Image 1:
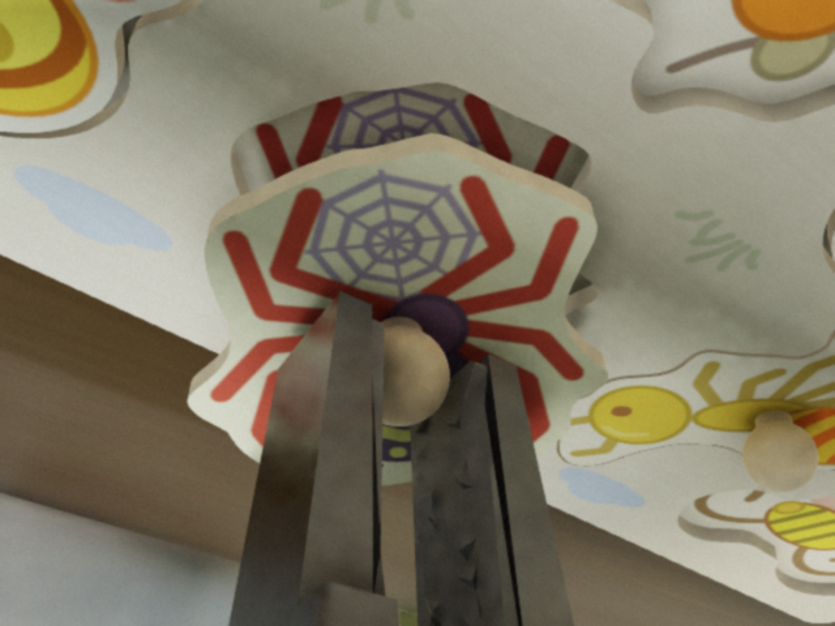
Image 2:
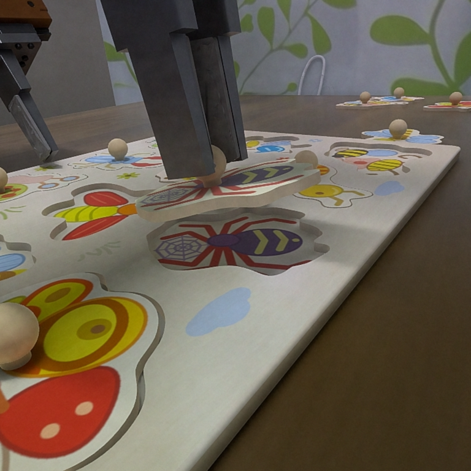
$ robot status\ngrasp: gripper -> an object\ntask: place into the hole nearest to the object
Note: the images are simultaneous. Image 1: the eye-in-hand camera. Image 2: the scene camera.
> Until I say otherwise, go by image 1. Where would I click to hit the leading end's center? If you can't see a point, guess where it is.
[394, 337]
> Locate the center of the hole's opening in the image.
[401, 256]
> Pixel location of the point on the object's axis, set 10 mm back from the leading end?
[395, 392]
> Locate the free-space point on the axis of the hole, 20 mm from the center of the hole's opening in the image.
[388, 367]
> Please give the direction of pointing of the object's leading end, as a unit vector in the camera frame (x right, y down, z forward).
[-0.03, -0.70, 0.72]
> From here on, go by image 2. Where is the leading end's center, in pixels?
[226, 192]
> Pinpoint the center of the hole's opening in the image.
[236, 235]
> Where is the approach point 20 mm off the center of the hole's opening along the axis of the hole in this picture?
[233, 182]
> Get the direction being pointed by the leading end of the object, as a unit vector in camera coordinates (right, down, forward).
[0.21, 0.93, 0.31]
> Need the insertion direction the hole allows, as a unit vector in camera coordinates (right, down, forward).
[0.05, 0.91, 0.41]
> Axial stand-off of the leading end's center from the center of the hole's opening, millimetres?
16.5 mm
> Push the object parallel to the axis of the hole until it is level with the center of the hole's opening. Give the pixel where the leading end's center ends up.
[229, 235]
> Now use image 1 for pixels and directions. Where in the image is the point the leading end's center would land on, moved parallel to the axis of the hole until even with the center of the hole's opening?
[404, 246]
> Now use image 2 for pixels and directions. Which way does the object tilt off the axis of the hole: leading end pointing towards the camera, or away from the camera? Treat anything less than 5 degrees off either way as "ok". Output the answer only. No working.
Towards
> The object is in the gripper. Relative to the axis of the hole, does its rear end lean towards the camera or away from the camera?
Away
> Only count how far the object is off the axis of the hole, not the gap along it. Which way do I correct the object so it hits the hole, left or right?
right
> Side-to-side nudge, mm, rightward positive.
2.4 mm
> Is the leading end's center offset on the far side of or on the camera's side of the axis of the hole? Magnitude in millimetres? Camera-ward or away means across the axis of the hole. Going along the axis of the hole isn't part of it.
0.5 mm to the far side
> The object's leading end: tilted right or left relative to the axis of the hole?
Right
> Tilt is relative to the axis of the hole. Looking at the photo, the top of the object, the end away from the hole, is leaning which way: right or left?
left
